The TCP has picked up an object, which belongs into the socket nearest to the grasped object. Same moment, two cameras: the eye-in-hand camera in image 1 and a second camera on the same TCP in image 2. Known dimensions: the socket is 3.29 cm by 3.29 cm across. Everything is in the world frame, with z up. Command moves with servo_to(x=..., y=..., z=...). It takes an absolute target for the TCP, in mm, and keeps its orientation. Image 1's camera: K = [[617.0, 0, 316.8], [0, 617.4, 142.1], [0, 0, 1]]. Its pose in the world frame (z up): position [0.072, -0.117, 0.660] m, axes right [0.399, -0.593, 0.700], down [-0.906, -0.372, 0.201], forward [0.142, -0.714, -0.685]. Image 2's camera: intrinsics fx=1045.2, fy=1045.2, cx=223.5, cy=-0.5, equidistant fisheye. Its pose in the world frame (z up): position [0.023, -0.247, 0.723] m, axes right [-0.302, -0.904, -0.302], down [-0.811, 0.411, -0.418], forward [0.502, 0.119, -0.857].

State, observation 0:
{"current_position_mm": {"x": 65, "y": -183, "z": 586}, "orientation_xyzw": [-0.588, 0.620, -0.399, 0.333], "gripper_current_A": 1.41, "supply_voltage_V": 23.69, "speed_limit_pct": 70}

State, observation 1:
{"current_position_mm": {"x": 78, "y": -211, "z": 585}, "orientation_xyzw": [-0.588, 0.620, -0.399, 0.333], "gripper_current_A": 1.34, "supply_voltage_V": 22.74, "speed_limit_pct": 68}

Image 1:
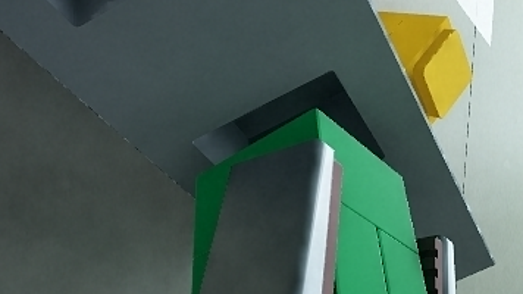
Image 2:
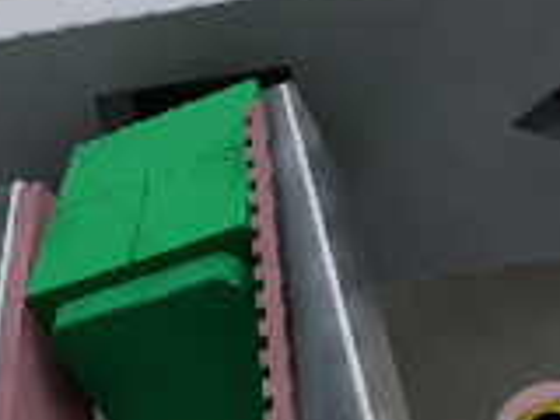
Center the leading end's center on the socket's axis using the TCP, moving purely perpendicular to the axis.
servo_to(x=78, y=-211, z=585)
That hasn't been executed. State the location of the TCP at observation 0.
{"x": 65, "y": -183, "z": 586}
